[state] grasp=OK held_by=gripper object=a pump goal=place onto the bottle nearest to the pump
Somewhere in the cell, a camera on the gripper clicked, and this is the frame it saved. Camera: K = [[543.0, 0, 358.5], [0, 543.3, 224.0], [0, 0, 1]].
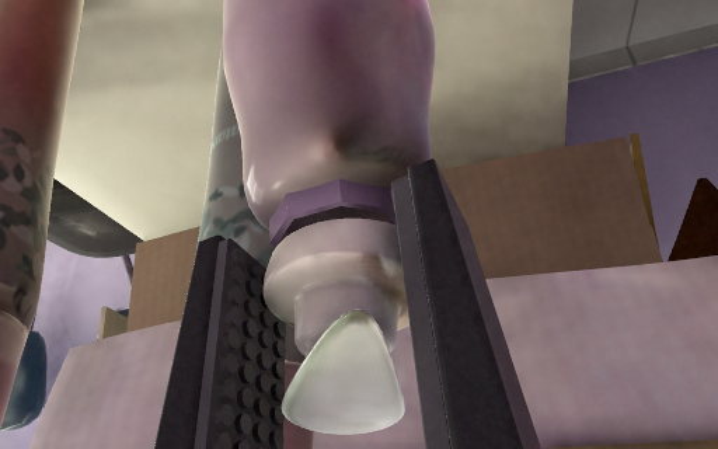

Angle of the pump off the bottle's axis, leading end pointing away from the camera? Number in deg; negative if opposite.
10
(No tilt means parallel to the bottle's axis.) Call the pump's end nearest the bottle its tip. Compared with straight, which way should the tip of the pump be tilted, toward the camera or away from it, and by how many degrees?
Toward the camera, 10°
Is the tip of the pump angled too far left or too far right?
Too far right
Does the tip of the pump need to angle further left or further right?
Further left
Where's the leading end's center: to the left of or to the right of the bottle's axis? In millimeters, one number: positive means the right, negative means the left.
2
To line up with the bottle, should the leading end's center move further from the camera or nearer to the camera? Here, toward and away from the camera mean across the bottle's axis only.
nearer
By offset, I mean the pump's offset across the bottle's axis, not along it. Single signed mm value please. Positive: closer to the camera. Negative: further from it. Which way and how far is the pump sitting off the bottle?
-2
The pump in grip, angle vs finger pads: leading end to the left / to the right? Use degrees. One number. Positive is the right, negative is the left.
3
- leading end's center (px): (352, 266)
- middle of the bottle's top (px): (340, 239)
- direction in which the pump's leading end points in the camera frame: [0.00, -0.78, 0.63]
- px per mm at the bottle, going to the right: 5.2
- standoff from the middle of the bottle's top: 5 mm
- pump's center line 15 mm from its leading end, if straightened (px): (360, 343)
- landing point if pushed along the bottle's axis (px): (350, 243)
